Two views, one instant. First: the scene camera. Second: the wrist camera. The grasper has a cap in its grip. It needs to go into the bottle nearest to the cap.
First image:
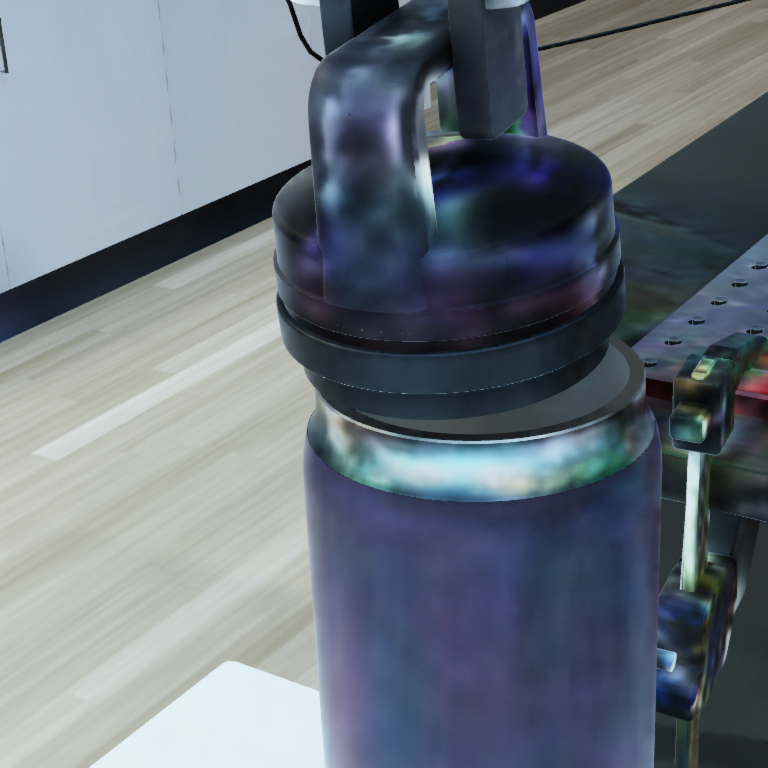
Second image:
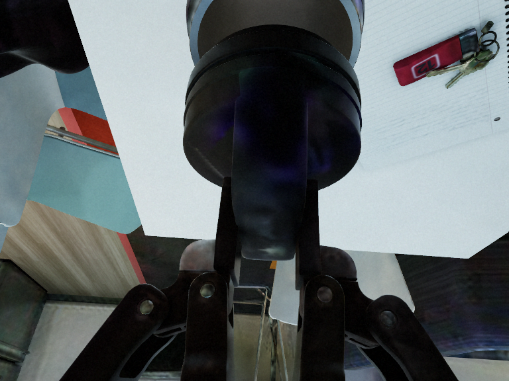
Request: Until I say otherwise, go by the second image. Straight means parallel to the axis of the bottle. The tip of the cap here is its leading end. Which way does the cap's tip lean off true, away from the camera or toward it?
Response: Toward
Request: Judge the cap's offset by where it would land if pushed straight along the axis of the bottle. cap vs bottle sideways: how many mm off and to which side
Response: 0.8 mm, left
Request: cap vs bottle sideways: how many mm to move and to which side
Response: 0.8 mm, right
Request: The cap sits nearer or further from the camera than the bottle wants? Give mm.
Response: Further, 12.1 mm.
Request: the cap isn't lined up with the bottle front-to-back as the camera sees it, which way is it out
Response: back, away from the camera
